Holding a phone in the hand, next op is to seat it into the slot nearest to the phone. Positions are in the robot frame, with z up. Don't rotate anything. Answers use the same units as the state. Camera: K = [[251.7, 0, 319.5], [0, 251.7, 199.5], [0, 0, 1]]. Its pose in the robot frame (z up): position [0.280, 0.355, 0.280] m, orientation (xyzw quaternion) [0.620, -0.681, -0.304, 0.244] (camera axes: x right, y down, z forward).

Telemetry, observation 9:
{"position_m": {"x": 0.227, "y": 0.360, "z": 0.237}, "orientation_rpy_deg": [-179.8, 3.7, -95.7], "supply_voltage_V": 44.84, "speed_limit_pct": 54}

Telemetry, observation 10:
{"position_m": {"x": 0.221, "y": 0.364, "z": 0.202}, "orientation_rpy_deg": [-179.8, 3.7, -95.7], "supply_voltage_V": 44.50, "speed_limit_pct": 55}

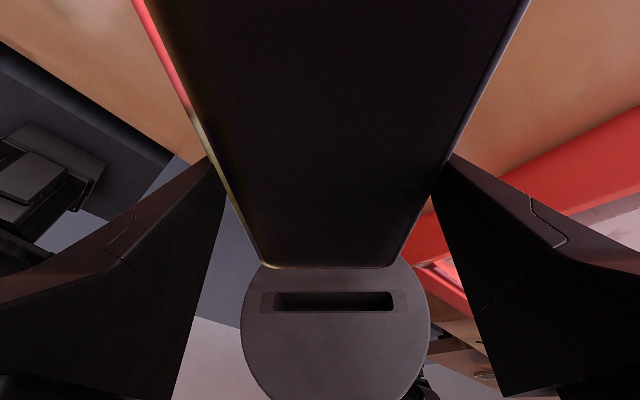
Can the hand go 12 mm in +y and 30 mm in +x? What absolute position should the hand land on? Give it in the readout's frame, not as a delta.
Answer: {"x": 0.251, "y": 0.376, "z": 0.202}

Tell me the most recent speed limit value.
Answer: 55%

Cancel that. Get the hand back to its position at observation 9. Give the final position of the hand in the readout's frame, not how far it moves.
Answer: {"x": 0.227, "y": 0.360, "z": 0.237}
